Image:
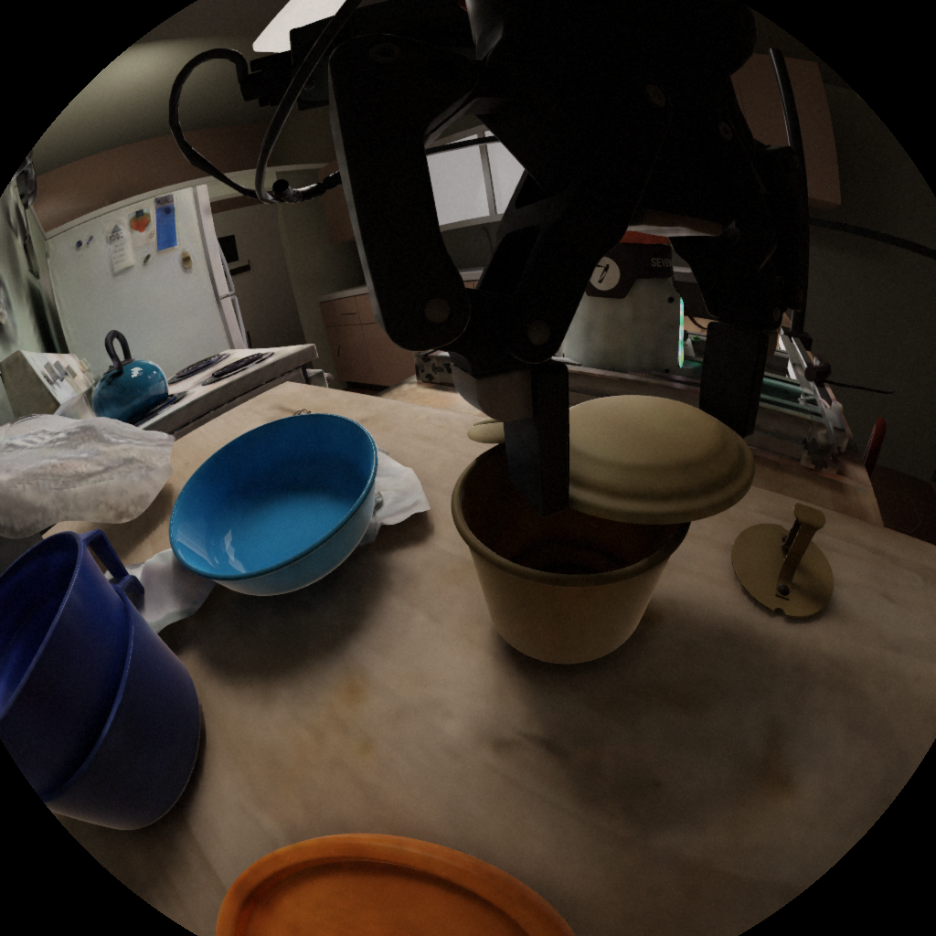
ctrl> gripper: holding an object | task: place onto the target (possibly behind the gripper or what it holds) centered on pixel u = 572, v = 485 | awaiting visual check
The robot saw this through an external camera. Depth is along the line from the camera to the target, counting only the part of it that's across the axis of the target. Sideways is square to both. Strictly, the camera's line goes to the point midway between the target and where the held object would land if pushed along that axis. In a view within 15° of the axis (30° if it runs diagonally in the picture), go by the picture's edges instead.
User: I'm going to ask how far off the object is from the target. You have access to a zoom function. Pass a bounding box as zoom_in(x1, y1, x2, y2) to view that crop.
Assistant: zoom_in(370, 220, 870, 720)
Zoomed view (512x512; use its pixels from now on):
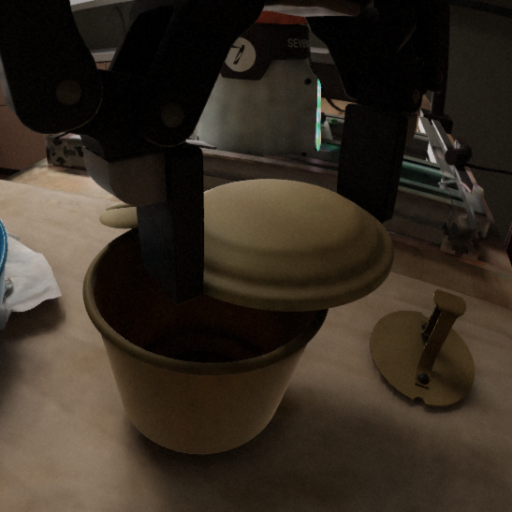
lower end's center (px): x=275, y=235
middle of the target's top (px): x=207, y=271
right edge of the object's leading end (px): x=388, y=240
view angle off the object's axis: 63°
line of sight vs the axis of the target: 54°
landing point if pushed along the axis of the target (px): x=274, y=244
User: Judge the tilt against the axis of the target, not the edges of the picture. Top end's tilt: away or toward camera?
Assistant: away
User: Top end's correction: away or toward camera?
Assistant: toward
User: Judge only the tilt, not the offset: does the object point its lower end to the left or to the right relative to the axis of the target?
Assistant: right
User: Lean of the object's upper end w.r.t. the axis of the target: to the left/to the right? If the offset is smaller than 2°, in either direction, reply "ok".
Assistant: left
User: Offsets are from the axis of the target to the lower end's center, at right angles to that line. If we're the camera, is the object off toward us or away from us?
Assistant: away from us
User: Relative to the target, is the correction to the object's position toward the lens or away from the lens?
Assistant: Toward the lens
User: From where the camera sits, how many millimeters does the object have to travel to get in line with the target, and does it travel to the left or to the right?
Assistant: 19.4 mm, to the left
